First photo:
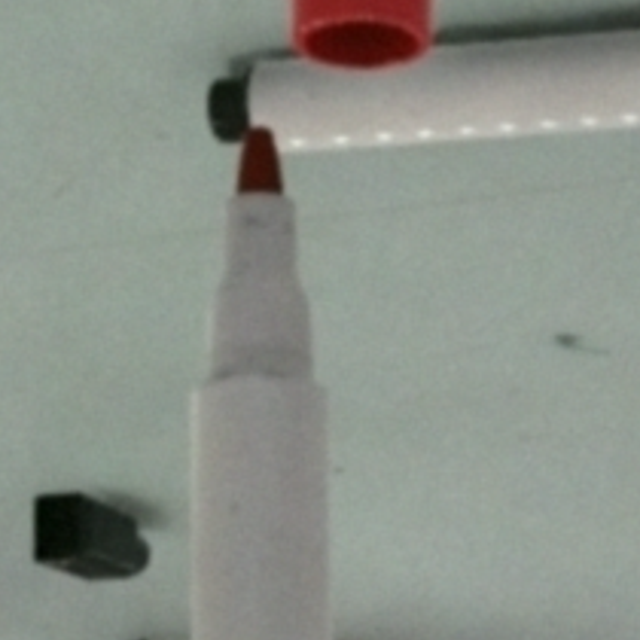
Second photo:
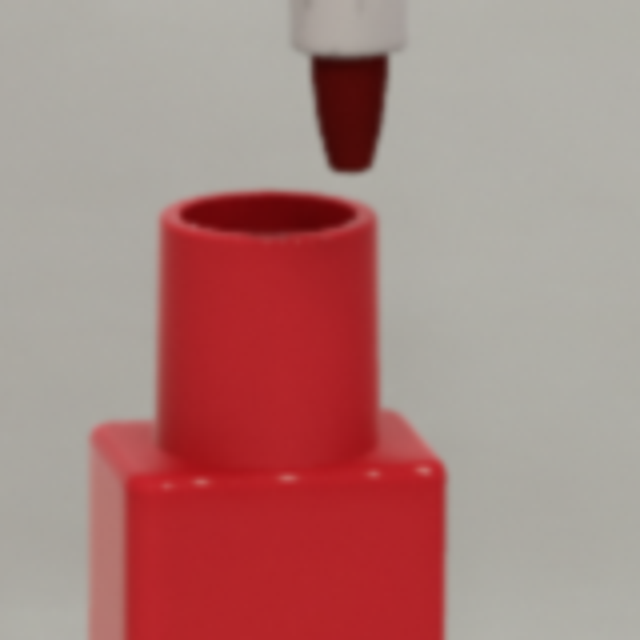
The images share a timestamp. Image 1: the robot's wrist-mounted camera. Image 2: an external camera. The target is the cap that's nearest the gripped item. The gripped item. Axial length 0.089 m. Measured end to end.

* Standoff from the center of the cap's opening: 3.7 mm
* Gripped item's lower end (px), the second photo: (350, 171)
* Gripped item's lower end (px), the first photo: (259, 128)
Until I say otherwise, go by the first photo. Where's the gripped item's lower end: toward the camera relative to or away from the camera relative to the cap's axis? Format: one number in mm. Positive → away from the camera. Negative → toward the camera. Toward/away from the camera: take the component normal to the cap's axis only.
5.7
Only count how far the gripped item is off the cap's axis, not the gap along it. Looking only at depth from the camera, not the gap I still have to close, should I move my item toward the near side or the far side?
Toward the near side.
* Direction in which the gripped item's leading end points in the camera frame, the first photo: [-0.01, -0.99, 0.14]
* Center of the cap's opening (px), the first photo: (362, 43)
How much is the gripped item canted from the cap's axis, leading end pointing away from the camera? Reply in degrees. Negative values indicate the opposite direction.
1
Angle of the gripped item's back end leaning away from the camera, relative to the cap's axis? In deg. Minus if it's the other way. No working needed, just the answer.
-1
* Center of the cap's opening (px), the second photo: (268, 214)
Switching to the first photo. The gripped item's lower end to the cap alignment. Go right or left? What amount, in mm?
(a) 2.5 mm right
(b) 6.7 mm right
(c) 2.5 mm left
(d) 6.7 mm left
b
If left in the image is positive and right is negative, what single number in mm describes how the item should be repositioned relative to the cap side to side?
-6.7 mm
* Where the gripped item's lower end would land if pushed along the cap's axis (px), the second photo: (349, 259)
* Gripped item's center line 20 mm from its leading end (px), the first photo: (261, 420)
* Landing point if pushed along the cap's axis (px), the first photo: (259, 75)
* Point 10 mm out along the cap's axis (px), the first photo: (361, 193)
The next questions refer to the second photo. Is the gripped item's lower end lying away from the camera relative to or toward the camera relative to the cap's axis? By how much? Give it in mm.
8.2 mm toward
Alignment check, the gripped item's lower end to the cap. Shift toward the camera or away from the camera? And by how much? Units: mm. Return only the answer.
8.2 mm away
